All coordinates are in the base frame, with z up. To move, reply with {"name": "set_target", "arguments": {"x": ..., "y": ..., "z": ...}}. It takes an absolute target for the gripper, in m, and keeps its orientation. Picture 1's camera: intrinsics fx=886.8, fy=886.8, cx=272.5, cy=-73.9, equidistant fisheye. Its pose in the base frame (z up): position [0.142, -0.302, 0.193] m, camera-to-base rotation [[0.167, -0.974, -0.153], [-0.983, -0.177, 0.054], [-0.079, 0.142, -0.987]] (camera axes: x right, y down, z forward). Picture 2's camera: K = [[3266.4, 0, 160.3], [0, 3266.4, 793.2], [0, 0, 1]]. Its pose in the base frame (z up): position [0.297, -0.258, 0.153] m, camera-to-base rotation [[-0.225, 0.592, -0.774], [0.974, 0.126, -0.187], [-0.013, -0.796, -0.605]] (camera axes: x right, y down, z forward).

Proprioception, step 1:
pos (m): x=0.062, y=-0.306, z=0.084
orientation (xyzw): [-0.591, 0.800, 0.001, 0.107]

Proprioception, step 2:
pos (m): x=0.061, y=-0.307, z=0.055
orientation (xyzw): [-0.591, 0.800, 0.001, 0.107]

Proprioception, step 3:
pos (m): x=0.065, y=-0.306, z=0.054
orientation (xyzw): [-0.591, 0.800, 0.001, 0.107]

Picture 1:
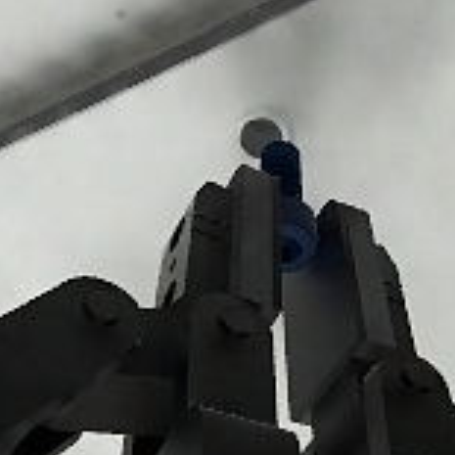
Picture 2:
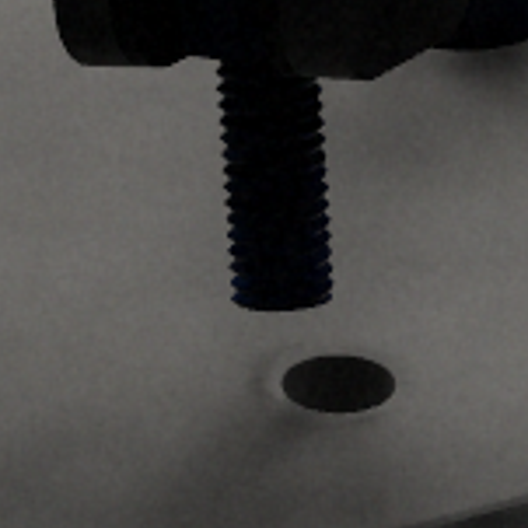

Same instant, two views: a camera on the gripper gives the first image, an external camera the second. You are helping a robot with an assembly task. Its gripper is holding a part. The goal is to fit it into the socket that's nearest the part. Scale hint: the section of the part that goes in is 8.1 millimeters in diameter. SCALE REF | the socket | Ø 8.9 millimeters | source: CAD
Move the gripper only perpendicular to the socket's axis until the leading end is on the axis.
{"name": "set_target", "arguments": {"x": 0.065, "y": -0.301, "z": 0.054}}
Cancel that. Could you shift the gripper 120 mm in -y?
{"name": "set_target", "arguments": {"x": 0.065, "y": -0.426, "z": 0.054}}
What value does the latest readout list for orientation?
[-0.591, 0.800, 0.001, 0.107]
